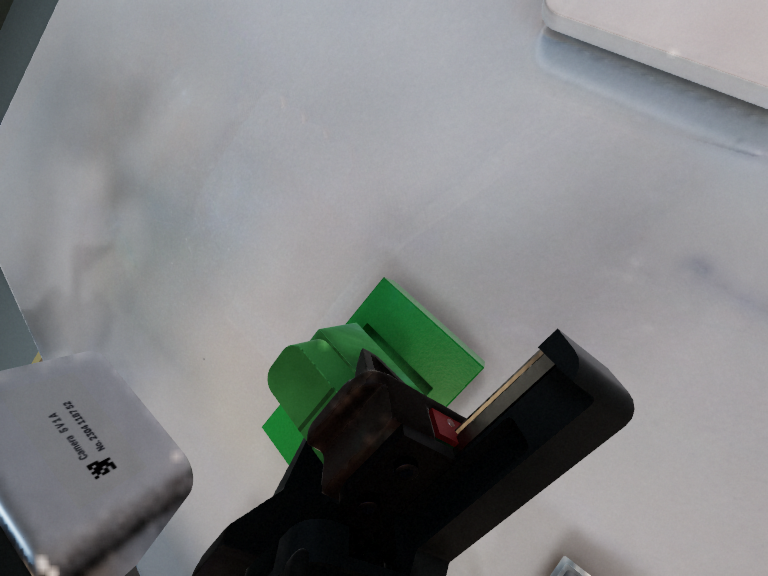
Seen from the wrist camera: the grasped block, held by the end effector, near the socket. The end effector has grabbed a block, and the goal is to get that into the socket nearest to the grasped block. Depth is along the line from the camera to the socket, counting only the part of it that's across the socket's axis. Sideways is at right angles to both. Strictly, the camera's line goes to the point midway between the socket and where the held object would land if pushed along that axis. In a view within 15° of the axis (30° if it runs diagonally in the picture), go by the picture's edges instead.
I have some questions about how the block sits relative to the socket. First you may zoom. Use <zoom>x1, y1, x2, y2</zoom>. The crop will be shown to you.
<zoom>270, 240, 490, 460</zoom>
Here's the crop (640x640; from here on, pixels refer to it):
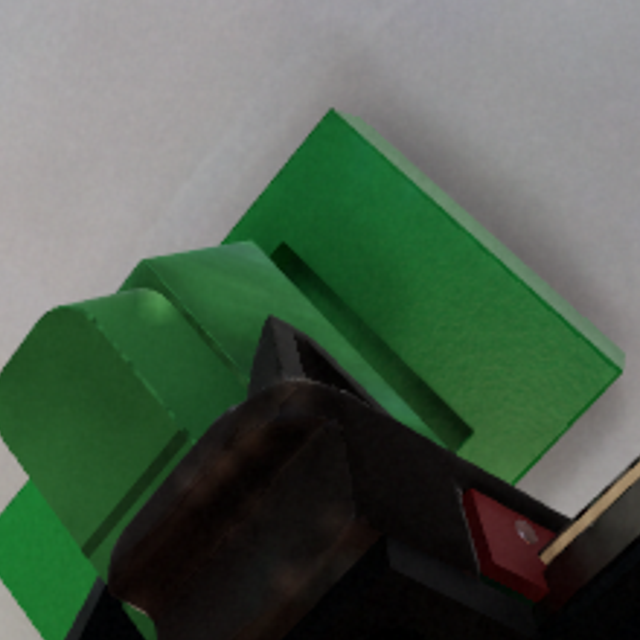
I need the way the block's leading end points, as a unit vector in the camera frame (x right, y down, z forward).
[0.41, 0.02, 0.91]
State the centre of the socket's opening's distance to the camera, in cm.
20.6 cm
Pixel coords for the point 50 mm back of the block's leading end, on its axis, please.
[161, 478]
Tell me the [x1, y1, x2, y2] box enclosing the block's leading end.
[171, 238, 462, 563]
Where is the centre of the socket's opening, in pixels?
[331, 379]
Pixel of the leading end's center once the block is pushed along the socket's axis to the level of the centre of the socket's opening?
[345, 372]
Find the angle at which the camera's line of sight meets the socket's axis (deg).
23 degrees
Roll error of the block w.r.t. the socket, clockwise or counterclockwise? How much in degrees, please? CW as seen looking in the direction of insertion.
clockwise, 1 degree
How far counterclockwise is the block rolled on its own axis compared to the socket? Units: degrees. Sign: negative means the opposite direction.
-1
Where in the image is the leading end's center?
[305, 395]
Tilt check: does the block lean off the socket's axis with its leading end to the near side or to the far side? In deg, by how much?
near side, 5 degrees
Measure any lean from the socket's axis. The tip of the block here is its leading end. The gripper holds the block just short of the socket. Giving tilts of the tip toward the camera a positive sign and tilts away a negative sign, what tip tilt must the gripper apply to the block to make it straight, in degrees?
-5°
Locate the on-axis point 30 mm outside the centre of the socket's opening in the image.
[281, 407]
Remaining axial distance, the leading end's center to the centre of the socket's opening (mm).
25.7 mm
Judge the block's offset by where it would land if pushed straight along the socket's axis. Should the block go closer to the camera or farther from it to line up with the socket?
Farther
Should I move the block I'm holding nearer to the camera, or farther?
I should move it farther.
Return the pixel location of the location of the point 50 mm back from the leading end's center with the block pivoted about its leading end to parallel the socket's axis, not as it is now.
[181, 464]
